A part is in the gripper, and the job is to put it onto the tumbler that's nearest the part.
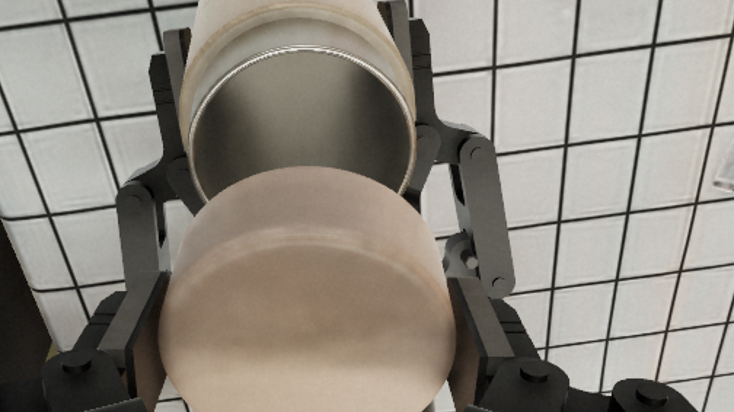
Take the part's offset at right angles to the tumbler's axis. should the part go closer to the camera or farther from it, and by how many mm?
closer to the camera, 23.6 mm

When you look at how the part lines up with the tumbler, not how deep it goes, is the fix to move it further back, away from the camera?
No
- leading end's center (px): (309, 281)
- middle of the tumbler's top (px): (303, 157)
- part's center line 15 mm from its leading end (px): (307, 322)
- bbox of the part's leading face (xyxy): [177, 164, 441, 376]
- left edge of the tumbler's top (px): (187, 172)
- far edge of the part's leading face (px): (321, 376)
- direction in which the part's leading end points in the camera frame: [0.01, -0.57, 0.82]
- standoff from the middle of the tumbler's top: 18.9 mm
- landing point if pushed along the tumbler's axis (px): (304, 238)
